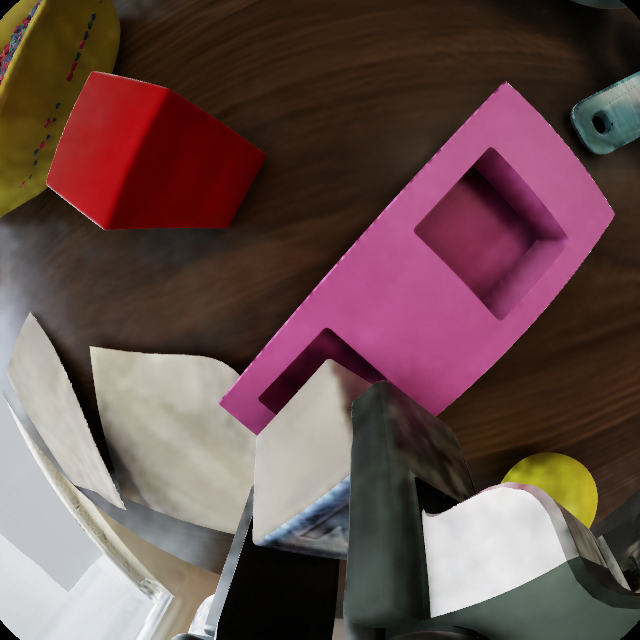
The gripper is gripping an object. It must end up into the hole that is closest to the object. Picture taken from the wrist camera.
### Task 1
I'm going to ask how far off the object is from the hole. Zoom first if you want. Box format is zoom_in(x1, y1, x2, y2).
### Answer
zoom_in(250, 250, 570, 570)
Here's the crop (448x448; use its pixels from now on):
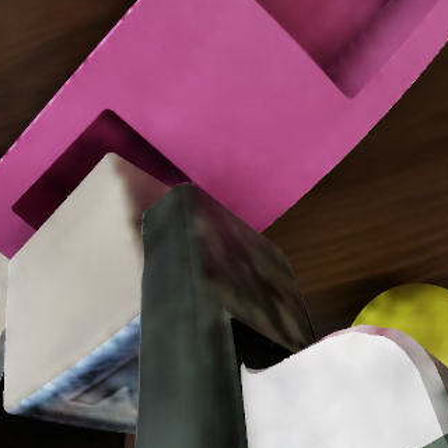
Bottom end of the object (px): [123, 244]
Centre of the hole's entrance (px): [117, 214]
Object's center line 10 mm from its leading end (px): [135, 288]
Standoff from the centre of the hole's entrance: 7.1 mm
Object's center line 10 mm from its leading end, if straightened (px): [115, 282]
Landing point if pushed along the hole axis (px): [127, 222]
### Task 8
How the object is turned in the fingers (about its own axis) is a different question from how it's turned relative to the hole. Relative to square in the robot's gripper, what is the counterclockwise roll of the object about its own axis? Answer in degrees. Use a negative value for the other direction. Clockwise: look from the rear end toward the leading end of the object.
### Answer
1
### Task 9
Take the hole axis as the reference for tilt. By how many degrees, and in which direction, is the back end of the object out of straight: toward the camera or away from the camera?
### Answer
6°, away from the camera
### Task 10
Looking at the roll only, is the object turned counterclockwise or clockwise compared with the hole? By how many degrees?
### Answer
Counterclockwise, 2°
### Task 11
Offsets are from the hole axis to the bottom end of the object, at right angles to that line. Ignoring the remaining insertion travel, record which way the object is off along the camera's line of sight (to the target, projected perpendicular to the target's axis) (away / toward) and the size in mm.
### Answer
Away, 1.3 mm
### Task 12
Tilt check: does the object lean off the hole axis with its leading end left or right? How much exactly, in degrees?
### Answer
Left, 18°
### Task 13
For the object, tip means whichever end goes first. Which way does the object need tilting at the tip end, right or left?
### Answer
Right
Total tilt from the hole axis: 19°
